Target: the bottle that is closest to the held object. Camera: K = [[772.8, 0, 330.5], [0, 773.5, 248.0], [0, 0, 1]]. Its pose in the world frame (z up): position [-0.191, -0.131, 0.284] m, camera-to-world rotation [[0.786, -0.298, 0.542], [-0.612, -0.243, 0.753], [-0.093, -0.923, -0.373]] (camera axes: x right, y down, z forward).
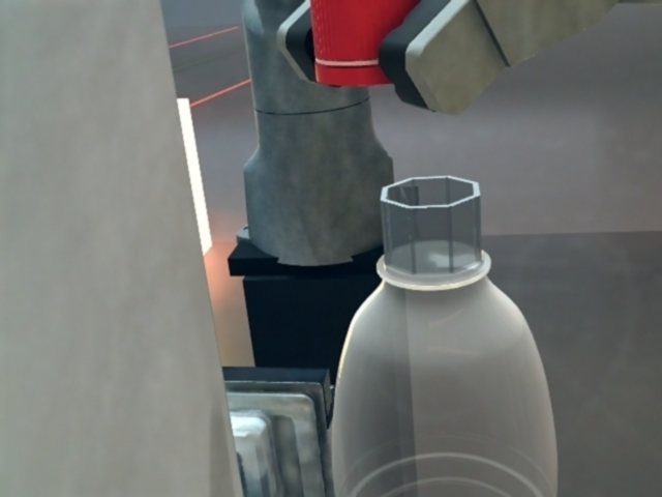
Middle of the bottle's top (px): (429, 191)
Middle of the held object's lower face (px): (383, 74)
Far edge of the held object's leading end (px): (384, 64)
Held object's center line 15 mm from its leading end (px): (377, 8)
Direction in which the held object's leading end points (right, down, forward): [0.10, 0.92, 0.37]
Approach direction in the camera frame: [0.09, 0.92, 0.37]
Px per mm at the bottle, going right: 4.0
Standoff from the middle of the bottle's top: 30.1 mm
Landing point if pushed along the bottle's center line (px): (391, 195)
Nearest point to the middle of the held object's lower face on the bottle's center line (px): (424, 70)
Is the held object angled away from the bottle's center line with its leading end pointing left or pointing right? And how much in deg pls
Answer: Right, 1°
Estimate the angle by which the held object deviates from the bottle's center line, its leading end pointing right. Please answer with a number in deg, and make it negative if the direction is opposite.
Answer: 1
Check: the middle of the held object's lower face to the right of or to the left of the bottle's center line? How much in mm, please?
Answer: Left, 9.7 mm
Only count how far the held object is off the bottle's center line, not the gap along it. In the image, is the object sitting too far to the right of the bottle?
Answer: No
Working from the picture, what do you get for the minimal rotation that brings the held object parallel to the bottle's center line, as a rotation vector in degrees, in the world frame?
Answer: [1, 0, 0]
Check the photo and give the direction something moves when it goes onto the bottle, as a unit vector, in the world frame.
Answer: [0.00, 0.00, -1.00]
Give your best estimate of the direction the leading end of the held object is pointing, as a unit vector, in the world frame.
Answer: [0.00, -0.01, -1.00]
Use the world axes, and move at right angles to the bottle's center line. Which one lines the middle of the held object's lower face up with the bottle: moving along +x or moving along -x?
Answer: +x
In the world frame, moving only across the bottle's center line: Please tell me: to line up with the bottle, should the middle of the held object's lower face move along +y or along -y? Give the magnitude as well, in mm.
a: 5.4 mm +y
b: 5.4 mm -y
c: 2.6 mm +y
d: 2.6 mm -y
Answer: b
